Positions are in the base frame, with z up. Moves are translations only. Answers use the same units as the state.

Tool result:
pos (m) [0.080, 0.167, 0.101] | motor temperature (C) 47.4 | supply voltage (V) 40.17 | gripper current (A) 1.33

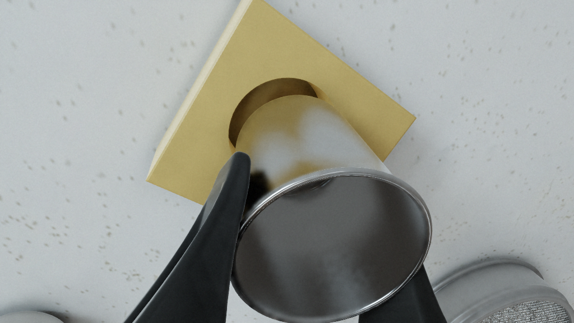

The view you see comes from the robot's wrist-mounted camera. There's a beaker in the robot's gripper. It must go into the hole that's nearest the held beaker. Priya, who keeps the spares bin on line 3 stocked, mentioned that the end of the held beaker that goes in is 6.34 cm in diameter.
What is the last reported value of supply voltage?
40.17 V
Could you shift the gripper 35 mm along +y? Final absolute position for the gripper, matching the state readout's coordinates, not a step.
[0.080, 0.202, 0.101]
